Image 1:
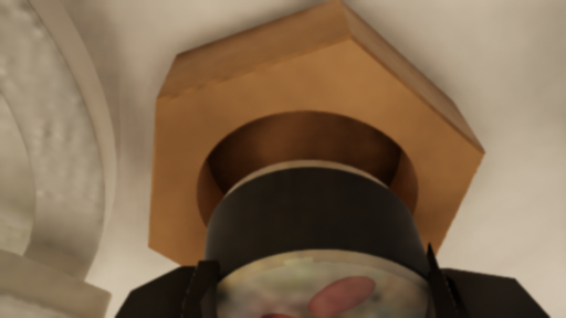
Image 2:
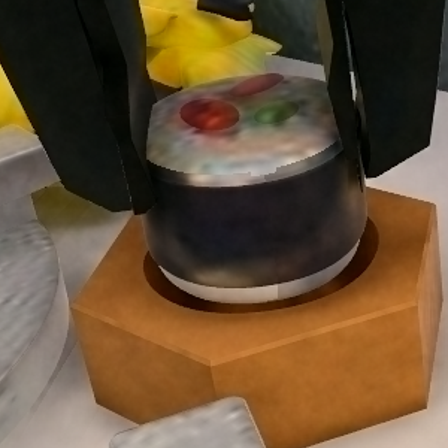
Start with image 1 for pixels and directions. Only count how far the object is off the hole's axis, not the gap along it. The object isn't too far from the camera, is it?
Yes, it is.

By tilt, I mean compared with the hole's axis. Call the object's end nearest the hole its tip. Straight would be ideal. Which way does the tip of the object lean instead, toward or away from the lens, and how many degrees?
Toward the lens, 4°

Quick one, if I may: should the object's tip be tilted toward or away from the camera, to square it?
Away

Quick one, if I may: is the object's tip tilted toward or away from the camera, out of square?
Toward
